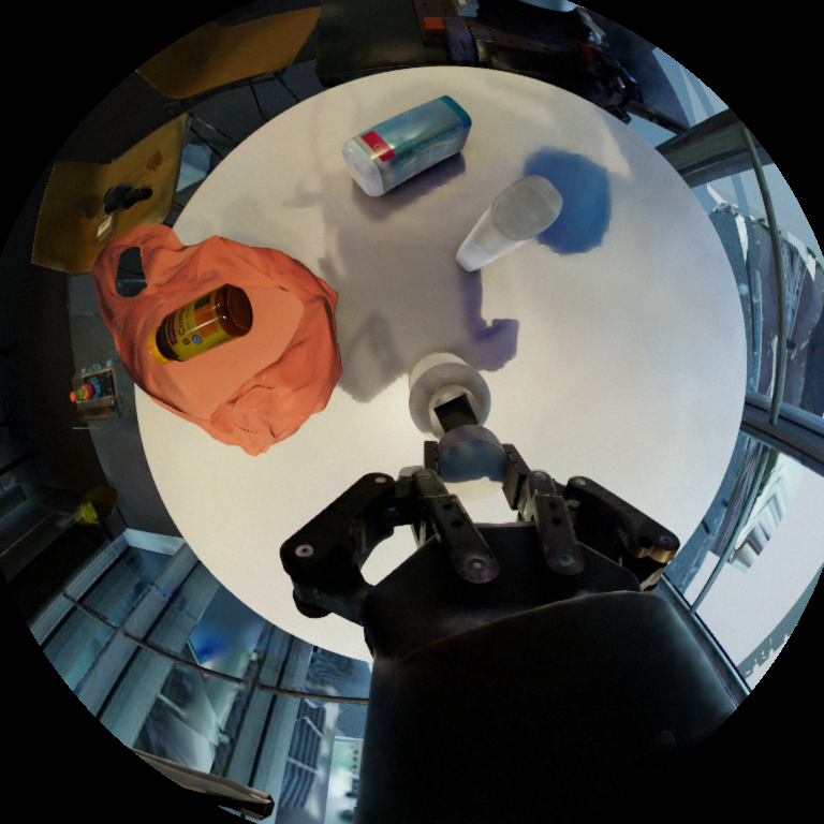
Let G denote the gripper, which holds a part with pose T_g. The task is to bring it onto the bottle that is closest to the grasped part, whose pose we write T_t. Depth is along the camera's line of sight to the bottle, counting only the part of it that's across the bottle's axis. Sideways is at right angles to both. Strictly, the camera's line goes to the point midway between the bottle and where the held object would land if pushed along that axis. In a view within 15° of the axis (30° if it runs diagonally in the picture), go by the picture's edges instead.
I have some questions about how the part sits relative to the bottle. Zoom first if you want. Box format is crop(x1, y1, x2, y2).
crop(400, 340, 580, 520)
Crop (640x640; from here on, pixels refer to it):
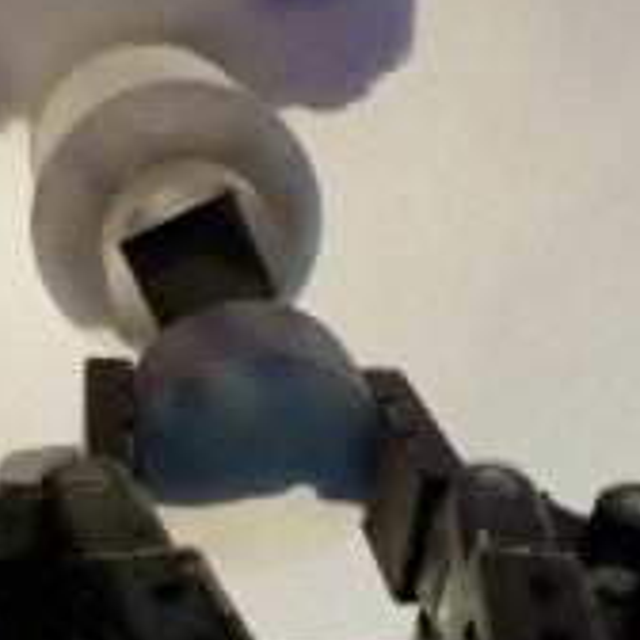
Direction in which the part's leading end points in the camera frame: [0.04, -0.38, 0.92]
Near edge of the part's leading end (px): x=198, y=310
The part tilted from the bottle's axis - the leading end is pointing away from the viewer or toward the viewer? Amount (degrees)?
3° toward
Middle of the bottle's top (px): x=199, y=270
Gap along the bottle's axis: 16.8 mm
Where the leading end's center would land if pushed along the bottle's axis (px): x=224, y=365
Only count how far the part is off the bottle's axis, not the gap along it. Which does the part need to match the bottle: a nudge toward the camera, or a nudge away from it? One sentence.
It needs a nudge toward the camera.
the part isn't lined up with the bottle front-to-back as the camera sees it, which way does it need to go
forward, toward the camera
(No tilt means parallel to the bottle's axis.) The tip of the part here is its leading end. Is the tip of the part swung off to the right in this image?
Yes.
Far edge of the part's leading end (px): x=280, y=495
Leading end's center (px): x=242, y=408
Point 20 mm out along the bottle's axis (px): x=218, y=313
